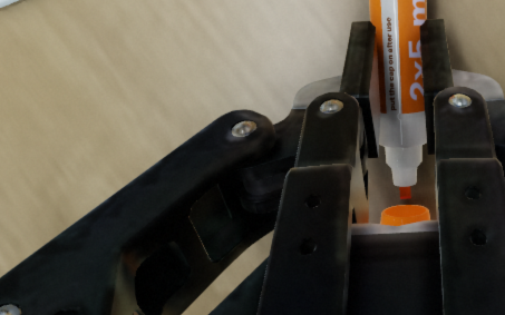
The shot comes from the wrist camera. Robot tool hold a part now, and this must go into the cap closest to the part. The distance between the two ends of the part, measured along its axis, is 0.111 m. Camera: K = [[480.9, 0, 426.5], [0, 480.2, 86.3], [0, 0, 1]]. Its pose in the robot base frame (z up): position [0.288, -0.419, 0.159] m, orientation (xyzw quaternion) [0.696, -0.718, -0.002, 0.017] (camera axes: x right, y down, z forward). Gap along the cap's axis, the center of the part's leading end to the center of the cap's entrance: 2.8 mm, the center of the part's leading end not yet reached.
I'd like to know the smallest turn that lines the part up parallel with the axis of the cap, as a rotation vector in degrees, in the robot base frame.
[0, 5, 0]

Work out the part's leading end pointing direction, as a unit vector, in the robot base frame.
[-1.00, 0.00, -0.09]

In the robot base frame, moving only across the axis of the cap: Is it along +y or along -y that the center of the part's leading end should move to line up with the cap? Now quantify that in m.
0.000 m

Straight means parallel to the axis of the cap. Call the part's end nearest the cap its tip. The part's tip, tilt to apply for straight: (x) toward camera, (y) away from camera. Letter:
x

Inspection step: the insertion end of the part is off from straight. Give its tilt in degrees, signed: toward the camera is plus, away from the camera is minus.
-5°

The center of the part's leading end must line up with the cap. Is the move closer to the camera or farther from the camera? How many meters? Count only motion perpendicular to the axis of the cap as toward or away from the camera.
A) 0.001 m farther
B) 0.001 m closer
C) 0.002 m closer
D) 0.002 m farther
C

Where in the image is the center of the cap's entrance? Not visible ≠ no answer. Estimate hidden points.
(405, 210)

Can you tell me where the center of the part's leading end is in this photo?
(405, 200)

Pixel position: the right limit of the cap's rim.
(425, 210)

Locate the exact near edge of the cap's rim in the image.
(405, 217)

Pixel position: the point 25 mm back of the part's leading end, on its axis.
(402, 122)

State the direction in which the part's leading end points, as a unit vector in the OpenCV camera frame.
[0.03, 0.99, 0.11]

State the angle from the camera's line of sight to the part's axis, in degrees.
70

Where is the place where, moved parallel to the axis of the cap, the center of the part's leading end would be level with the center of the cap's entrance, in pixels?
(406, 209)

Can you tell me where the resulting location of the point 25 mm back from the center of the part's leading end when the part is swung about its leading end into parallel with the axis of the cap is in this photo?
(403, 121)
